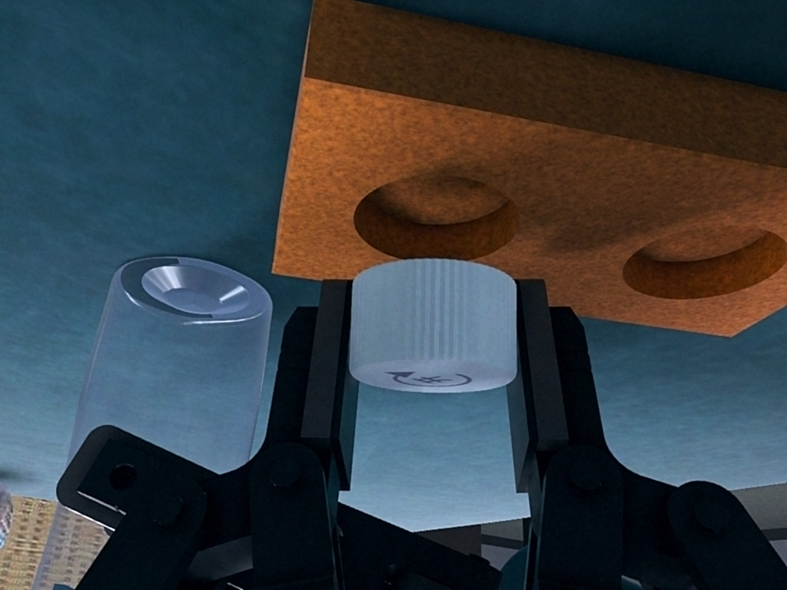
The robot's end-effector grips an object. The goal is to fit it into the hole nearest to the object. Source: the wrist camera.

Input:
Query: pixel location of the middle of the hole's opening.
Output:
x=436, y=224
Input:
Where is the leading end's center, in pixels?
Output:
x=433, y=286
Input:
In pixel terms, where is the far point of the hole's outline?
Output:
x=435, y=263
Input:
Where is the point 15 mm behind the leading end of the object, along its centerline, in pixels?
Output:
x=432, y=361
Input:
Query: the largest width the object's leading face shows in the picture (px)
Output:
163 px
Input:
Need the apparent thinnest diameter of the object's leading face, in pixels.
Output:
52 px
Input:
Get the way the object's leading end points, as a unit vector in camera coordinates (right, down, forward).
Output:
[0.04, -0.95, 0.30]
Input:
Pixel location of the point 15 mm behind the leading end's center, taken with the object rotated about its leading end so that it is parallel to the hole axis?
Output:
x=432, y=357
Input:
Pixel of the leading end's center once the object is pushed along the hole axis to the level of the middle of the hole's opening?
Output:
x=435, y=201
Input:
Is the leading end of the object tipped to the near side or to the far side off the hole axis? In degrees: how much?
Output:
Near side, 8.4 degrees
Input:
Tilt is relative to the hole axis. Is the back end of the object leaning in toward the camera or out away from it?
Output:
away
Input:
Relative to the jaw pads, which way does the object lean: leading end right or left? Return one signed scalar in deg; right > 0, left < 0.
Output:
1.4
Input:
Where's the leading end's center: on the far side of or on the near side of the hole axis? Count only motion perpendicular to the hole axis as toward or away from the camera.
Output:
Near side
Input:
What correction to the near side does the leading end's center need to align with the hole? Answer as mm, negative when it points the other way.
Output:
-9
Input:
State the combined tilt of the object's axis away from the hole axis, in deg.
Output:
8.4 degrees
